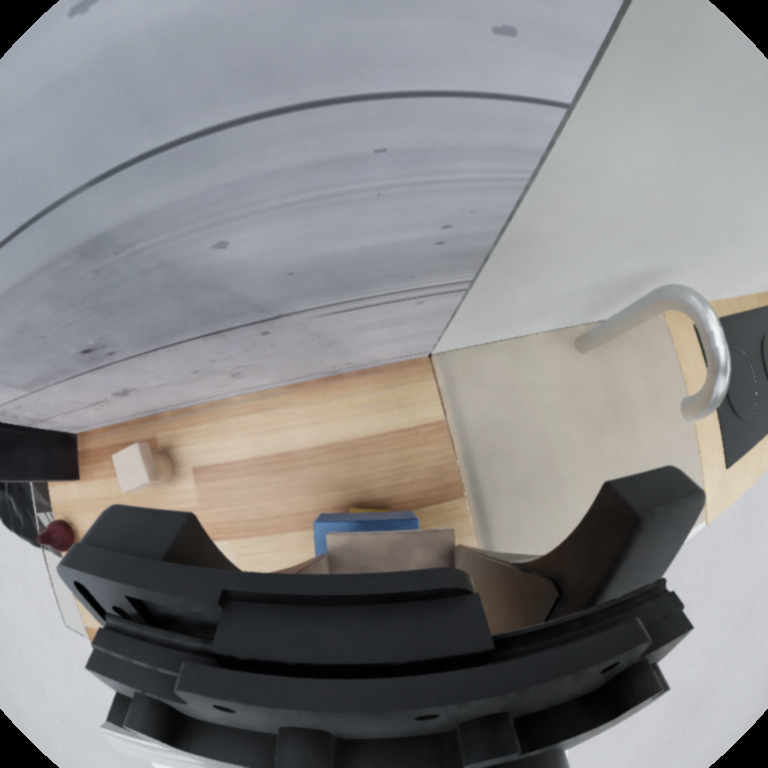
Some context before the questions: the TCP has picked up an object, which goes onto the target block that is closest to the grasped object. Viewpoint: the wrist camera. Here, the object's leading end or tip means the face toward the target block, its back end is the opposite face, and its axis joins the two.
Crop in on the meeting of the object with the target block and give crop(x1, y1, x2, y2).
crop(270, 380, 530, 640)
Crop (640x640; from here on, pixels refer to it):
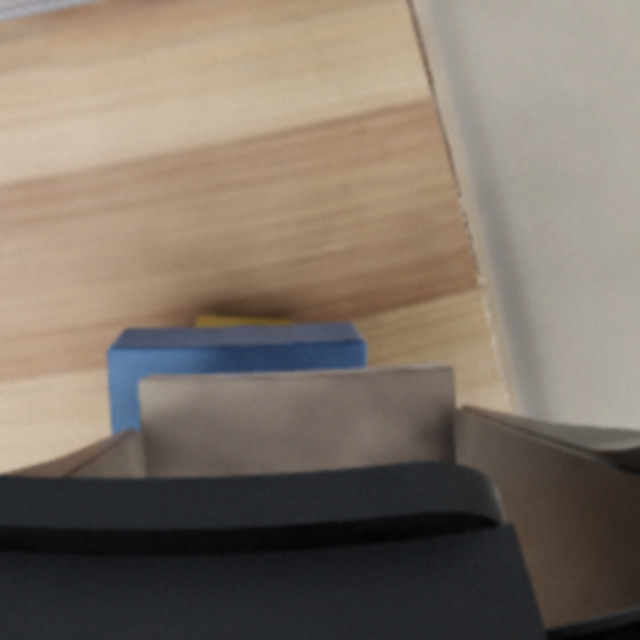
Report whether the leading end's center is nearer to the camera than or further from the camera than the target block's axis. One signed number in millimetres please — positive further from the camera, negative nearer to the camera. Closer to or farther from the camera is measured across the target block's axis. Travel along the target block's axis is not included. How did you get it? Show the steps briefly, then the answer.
Leading end at [298, 439], target block at [238, 406]
Gap along the axis ≈ 21.0 mm
Pushed straight on, it lands at [292, 411]
Its miss has a component of 9.0 px further from the camera
Scale that way ≈ 4.18 px/mm
Offset = 9.0 / 4.18 = 2.2 mm
Answer: 2.2
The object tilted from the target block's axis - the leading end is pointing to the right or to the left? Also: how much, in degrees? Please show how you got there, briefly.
Leading end at [298, 439]
10 mm back along its center line: [300, 445]
If it were straight, that would be at [301, 454]
The difference has a component of 0.2 px to the left
At about 5.33 px/mm, that's 0.2 / 5.33 = 0.0 mm
Its back end leans asin(0.0 / 10) = 0° that way
Answer: 0 deg
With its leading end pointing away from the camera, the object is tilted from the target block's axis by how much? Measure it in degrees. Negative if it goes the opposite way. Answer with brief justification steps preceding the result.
Leading end at [298, 439]
10 mm back along its center line: [300, 445]
If it were straight, that would be at [301, 454]
The difference has a component of 8.4 px nearer to the camera
At about 4.83 px/mm, that's 8.4 / 4.83 = 1.7 mm
Its back end leans asin(1.7 / 10) = 10° that way, so its leading end points further from the camera
Answer: 10
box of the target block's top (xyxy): [104, 339, 370, 464]
